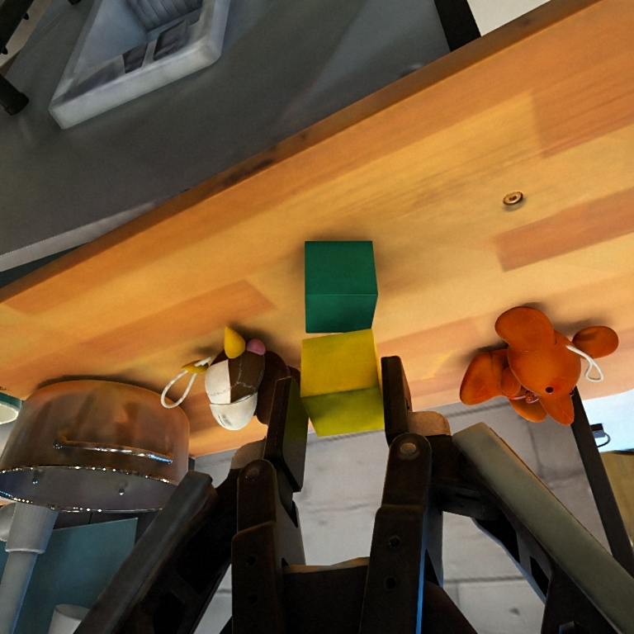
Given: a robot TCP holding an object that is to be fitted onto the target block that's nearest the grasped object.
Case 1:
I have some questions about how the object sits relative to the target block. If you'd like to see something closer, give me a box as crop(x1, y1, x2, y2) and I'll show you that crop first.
crop(220, 270, 400, 450)
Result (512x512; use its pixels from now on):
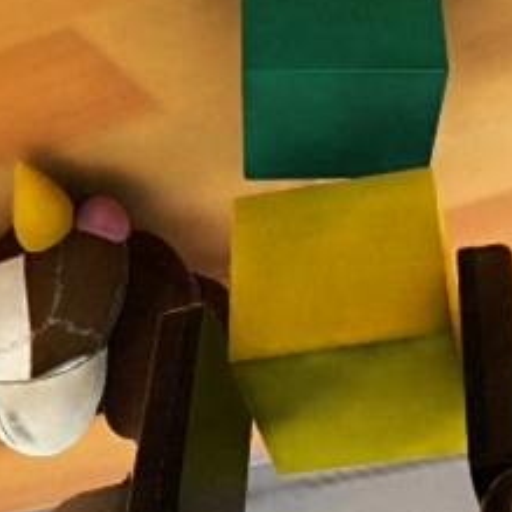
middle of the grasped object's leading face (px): (349, 244)
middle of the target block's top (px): (340, 130)
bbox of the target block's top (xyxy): [240, 71, 451, 182]
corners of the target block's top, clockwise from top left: (240, 72), (451, 71), (429, 180), (242, 182)
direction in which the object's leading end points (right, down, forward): [-0.01, -0.71, 0.71]
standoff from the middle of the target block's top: 13 mm
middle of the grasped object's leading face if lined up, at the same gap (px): (344, 207)
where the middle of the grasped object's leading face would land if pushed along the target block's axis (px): (345, 170)
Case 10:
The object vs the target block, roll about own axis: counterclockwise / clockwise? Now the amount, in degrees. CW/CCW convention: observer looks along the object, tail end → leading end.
13 degrees counterclockwise
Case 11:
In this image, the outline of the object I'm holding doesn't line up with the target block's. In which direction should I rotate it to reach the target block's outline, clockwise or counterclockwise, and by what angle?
Clockwise, 13°.
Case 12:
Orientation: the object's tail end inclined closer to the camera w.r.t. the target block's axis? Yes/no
yes
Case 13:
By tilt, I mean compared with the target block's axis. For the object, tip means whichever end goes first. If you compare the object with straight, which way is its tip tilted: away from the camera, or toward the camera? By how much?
Away from the camera, 12 degrees
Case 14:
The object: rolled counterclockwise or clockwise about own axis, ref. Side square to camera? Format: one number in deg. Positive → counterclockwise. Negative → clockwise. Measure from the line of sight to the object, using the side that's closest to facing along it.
8
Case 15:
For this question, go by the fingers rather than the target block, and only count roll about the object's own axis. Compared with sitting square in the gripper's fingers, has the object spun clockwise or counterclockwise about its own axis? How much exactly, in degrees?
5 degrees clockwise
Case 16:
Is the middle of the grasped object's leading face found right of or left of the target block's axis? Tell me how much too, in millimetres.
0 mm
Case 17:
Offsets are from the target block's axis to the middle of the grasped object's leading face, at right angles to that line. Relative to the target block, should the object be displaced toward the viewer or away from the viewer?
Toward the viewer
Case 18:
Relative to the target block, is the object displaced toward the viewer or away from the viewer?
Away from the viewer
